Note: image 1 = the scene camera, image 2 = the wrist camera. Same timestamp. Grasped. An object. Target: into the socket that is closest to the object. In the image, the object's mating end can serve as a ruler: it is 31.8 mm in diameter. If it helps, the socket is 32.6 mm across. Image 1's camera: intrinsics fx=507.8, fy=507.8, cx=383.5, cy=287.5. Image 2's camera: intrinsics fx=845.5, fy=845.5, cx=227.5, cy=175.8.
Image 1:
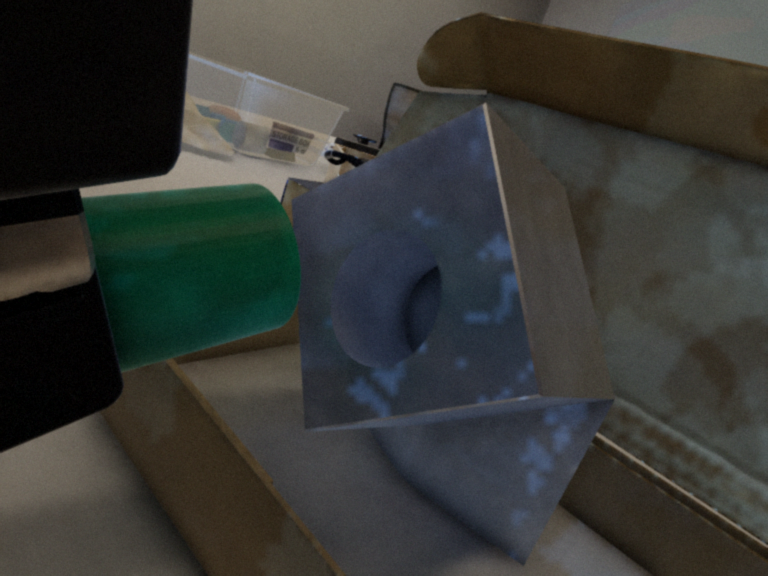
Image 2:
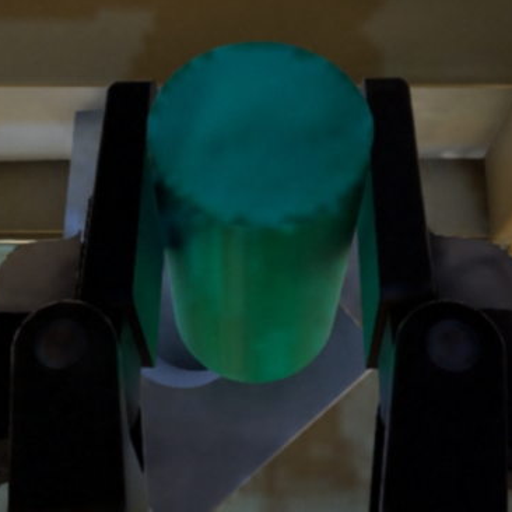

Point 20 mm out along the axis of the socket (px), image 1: (323, 281)
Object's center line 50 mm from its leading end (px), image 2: (259, 165)
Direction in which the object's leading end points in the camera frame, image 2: [0.01, 0.53, 0.85]
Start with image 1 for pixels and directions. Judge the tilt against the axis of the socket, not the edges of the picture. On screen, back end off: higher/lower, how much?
Lower, 23.9°
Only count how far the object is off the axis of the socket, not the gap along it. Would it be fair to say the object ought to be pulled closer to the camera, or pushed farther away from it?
pulled
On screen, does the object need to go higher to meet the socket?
No
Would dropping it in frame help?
Yes
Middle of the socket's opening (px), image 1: (381, 297)
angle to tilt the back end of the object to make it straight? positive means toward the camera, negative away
+8.8°
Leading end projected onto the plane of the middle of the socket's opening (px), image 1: (333, 277)
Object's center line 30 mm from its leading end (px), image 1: (115, 283)
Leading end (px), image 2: (254, 304)
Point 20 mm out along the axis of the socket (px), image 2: (171, 316)
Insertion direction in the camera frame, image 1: [0.59, 0.18, 0.79]
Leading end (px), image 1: (263, 257)
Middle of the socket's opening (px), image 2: (182, 312)
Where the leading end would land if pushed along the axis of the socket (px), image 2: (256, 301)
